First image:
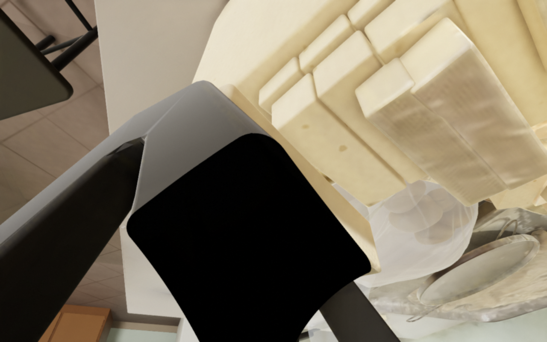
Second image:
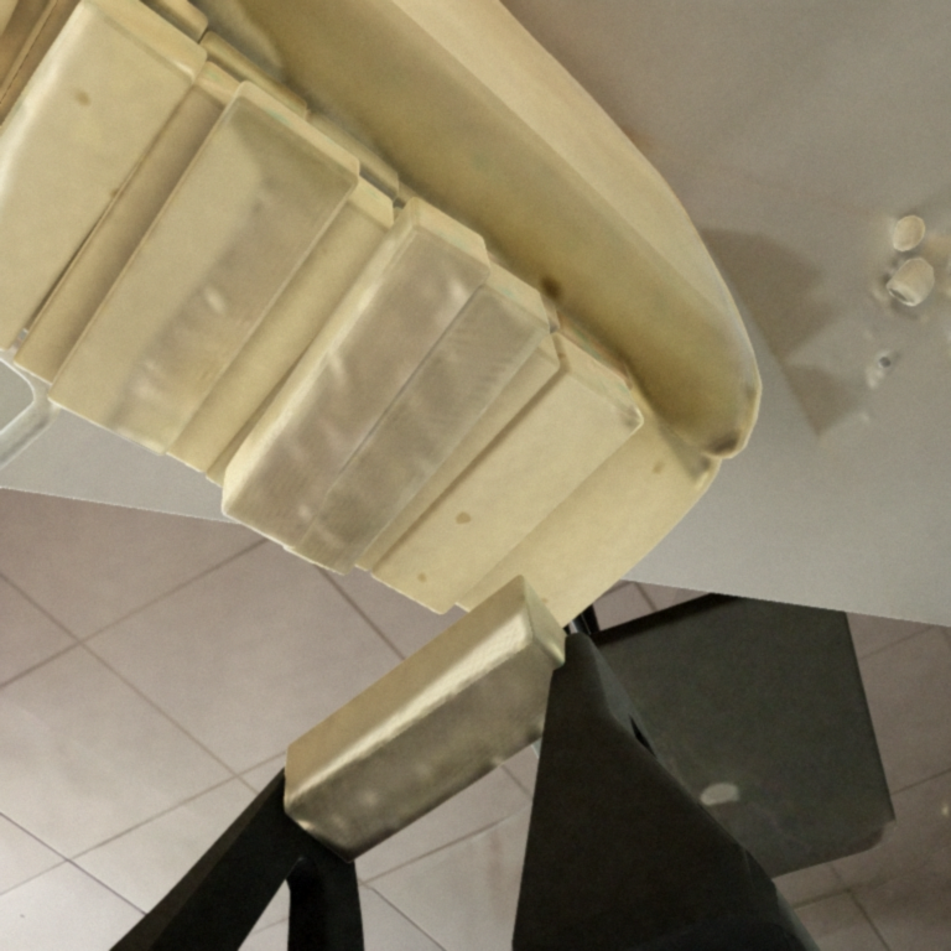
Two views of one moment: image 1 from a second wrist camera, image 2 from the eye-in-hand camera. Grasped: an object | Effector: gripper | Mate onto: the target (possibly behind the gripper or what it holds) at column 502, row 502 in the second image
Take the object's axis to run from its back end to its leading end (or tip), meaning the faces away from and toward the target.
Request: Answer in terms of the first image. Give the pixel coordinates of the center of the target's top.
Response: [346, 164]

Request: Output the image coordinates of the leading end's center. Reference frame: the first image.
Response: [278, 180]

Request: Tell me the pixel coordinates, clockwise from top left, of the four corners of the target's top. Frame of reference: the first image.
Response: [269, 134], [315, 98], [409, 188], [367, 208]

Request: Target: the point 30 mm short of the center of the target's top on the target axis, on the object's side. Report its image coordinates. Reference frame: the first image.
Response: [370, 260]

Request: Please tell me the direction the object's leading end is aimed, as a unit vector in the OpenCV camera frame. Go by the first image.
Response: [0.02, -0.72, 0.69]

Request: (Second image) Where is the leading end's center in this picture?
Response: [427, 696]

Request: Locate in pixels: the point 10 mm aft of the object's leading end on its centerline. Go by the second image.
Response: [429, 748]

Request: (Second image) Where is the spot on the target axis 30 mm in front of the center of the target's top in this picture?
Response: [526, 636]

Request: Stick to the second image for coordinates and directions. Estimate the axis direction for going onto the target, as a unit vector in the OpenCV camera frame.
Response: [-0.08, -0.56, 0.82]

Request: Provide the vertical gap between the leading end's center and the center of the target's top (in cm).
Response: 1.89 cm

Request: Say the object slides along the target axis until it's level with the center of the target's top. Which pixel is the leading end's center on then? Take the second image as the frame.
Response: [421, 612]

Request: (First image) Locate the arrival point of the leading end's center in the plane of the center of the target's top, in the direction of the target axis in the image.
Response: [277, 124]

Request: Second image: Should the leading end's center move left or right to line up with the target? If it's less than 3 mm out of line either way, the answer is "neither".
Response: Right

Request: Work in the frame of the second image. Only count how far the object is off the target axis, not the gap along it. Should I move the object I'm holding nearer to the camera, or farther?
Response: I should move it nearer.

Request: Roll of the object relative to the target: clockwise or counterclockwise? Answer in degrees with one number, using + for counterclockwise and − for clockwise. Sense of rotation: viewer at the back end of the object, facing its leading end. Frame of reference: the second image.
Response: -6.6

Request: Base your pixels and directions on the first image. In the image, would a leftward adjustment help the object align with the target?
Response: No

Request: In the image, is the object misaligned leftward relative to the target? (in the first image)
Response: Yes

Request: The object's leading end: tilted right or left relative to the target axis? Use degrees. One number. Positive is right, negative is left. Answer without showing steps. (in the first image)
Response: 1.1
